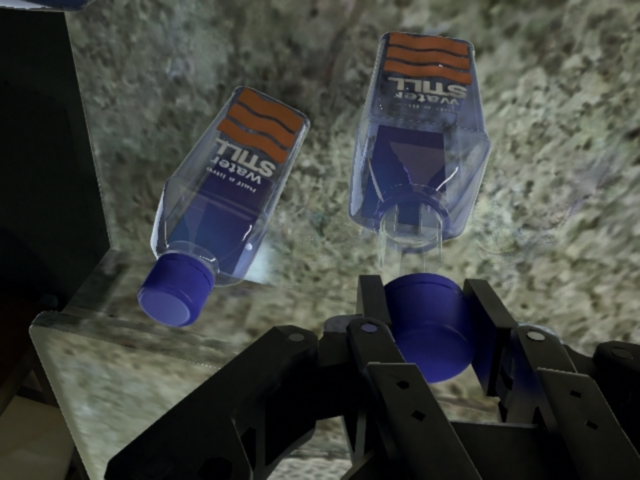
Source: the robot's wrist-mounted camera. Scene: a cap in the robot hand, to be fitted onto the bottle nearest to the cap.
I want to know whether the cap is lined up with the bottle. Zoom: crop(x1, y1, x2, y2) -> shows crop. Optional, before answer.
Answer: crop(310, 200, 510, 400)
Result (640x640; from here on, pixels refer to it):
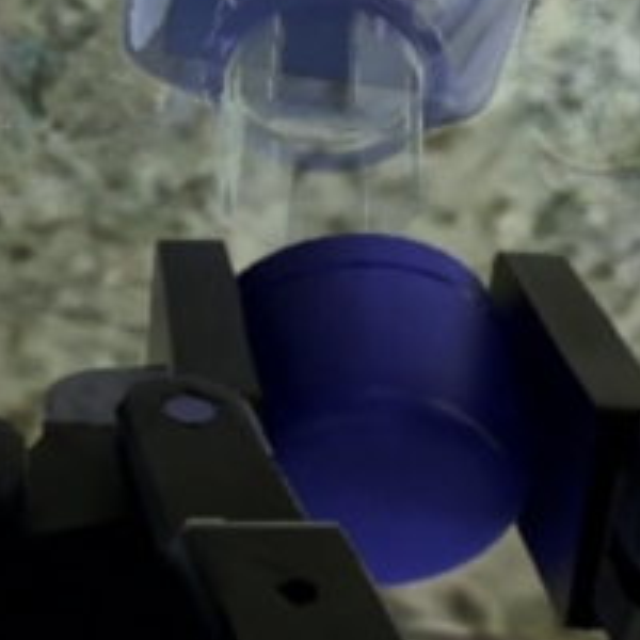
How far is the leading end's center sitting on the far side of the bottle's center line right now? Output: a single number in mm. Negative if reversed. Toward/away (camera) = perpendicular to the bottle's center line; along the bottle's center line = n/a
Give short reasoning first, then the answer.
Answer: Leading end at (348, 339), bottle at (318, 186)
Gap along the axis ≈ 25.1 mm
Pushed straight on, it lands at (353, 185)
Its miss has a component of 2.4 px toward the camera
Scale that way ≈ 6.15 px/mm
Offset = 2.4 / 6.15 = 0.4 mm
So: -0.4
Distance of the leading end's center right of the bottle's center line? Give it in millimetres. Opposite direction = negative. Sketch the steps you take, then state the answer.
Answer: Leading end at (348, 339), bottle at (318, 186)
Gap along the axis ≈ 25.1 mm
Pushed straight on, it lands at (353, 185)
Its miss has a component of 34.3 px right
Scale that way ≈ 8.41 px/mm
Offset = 34.3 / 8.41 = 4.1 mm
So: 4.1
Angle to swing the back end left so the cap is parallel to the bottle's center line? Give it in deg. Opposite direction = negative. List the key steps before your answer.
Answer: Leading end at (348, 339)
20 mm back along its center line: (370, 488)
If it were straight, that would be at (343, 488)
The difference has a component of 27.1 px right
At about 10.34 px/mm, that's 27.1 / 10.34 = 2.6 mm
Its back end leans asin(2.6 / 20) = 7° that way, so its leading end points left
So: 7
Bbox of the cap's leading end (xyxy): [203, 234, 496, 432]
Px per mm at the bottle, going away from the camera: 6.1
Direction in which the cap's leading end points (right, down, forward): [0.05, -0.63, 0.77]
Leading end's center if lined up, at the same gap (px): (310, 339)
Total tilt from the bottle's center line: 8°
